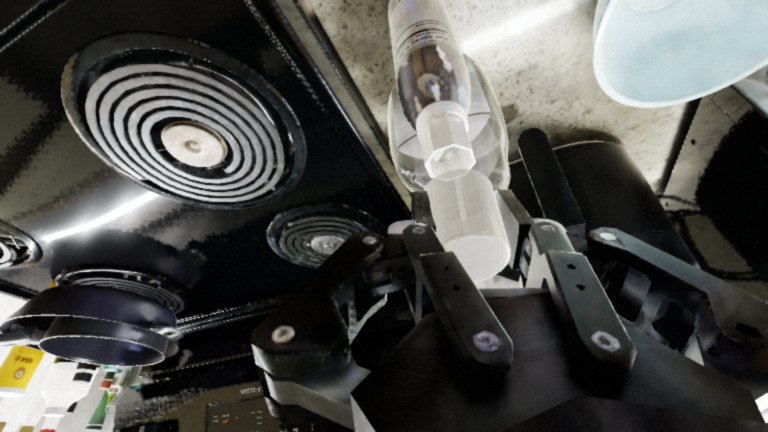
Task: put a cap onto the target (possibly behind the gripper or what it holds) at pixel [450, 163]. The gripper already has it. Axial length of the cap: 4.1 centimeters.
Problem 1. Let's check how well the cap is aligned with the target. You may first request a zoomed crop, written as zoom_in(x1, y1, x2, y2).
zoom_in(370, 100, 610, 340)
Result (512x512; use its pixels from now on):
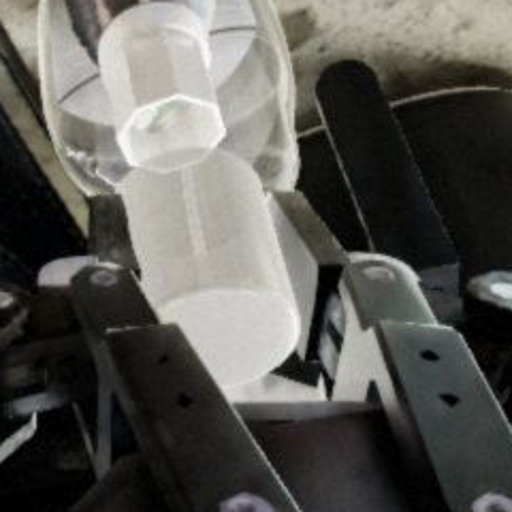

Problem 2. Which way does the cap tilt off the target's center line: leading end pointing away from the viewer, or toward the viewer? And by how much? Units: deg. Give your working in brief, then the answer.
Leading end at (185, 207)
30 mm back along its center line: (206, 301)
If it were straight, that would be at (210, 314)
The difference has a component of 11.8 px toward the viewer
At about 2.43 px/mm, that's 11.8 / 2.43 = 4.9 mm
Its rear end leans asin(4.9 / 30) = 9° that way, so its leading end points away from the viewer
=> Away, 9°

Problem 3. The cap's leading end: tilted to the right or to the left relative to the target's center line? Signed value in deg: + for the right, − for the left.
0

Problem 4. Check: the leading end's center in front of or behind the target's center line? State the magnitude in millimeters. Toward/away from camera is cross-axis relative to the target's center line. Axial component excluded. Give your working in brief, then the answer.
Leading end at (185, 207), target at (171, 135)
Gap along the axis ≈ 33.2 mm
Pushed straight on, it lands at (163, 111)
Its miss has a component of 25.1 px toward the viewer
Scale that way ≈ 2.63 px/mm
Offset = 25.1 / 2.63 = 9.5 mm
=> In front, 9.5 mm
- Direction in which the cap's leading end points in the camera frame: [0.01, -0.70, 0.72]
